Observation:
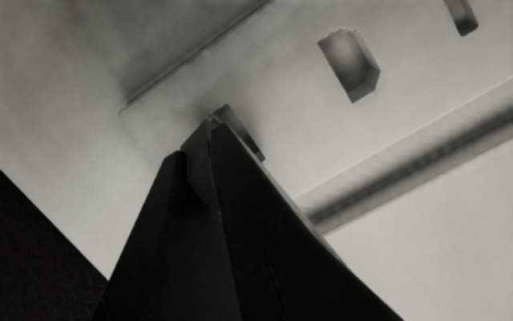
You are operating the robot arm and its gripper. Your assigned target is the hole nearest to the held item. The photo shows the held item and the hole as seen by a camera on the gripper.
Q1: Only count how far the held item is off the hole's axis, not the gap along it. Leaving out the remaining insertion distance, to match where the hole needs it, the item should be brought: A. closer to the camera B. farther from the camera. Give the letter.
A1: A

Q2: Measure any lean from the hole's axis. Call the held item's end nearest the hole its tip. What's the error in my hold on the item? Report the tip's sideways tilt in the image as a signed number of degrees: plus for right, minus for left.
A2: 2°

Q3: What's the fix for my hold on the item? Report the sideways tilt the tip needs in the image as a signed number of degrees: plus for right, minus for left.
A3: -2°

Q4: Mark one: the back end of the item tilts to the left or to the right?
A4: left

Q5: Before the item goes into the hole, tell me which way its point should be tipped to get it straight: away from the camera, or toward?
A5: Toward

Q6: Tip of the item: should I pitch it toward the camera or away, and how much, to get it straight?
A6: Toward, 2°

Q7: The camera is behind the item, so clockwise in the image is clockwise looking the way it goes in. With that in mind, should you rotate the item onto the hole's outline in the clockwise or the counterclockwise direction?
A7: Rotate it in the clockwise direction.

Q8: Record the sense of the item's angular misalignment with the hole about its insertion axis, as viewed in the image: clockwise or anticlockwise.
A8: anticlockwise

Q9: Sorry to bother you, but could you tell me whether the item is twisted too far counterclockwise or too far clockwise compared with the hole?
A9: Counterclockwise
